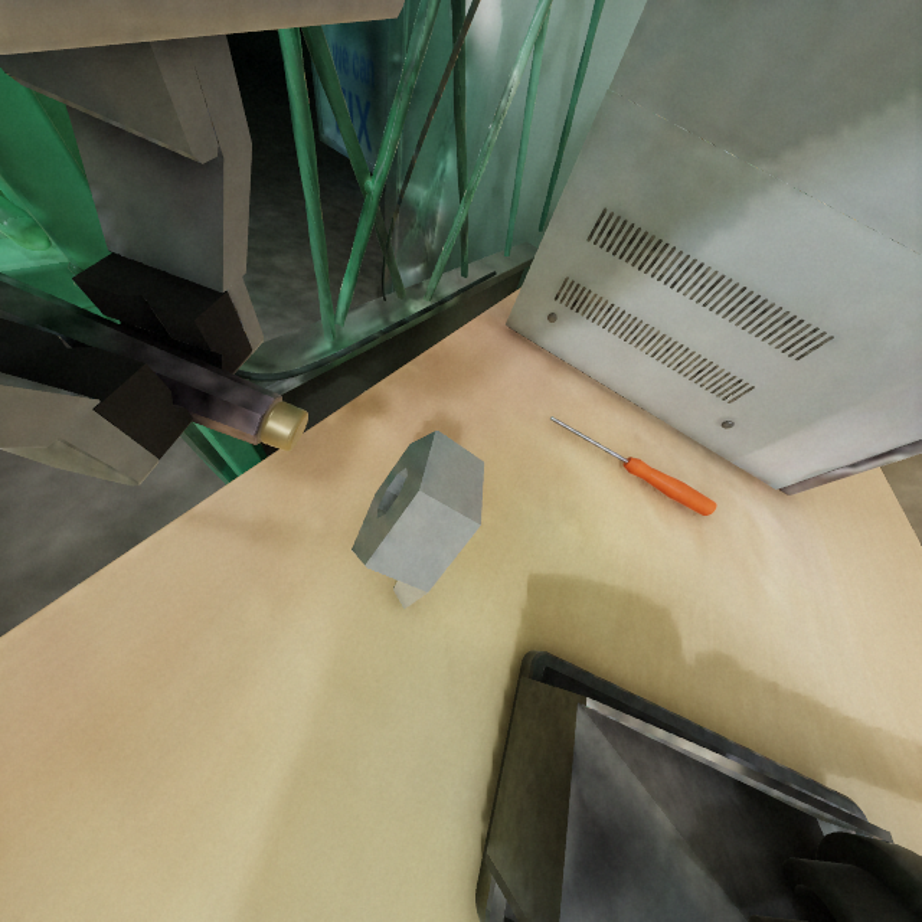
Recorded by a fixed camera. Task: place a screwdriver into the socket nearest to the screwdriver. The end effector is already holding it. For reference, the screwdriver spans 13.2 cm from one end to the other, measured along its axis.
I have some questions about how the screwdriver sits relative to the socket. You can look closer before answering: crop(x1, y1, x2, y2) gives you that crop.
crop(140, 210, 590, 660)
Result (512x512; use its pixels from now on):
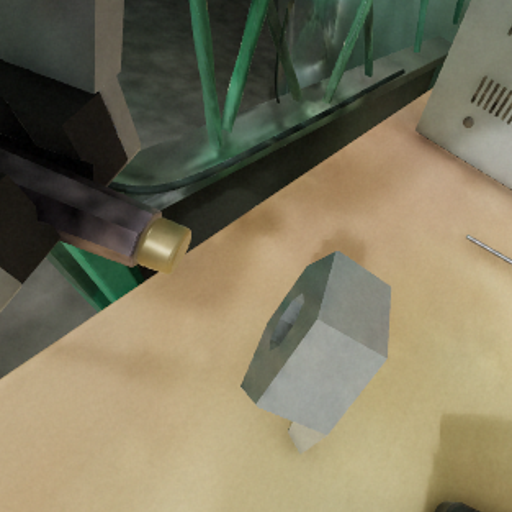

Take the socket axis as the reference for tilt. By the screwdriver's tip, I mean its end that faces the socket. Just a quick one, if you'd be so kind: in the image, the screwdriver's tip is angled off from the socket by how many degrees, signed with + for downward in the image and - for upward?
-8°

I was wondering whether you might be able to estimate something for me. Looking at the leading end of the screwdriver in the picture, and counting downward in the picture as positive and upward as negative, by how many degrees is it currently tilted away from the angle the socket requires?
-8°

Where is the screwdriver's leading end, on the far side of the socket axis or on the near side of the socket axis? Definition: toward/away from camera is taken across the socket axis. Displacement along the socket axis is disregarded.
near side

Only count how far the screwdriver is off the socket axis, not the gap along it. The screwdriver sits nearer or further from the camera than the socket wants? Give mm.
Nearer, 6.3 mm.

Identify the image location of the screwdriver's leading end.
(181, 252)

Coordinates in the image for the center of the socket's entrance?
(286, 321)

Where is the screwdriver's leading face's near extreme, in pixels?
(177, 250)

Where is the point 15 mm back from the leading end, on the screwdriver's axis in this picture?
(93, 217)

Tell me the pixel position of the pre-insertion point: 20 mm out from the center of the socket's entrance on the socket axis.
(207, 279)

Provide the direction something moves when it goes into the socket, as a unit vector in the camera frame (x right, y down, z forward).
[0.78, 0.51, 0.37]

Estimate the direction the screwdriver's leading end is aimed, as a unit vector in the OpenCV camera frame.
[0.85, 0.39, 0.36]

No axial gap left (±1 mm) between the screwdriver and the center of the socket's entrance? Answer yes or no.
no

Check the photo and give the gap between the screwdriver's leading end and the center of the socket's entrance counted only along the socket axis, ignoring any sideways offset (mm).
26.4 mm

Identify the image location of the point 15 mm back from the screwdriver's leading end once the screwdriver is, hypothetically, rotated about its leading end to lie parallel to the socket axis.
(99, 207)

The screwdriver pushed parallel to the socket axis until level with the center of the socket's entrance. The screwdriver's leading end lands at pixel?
(296, 316)
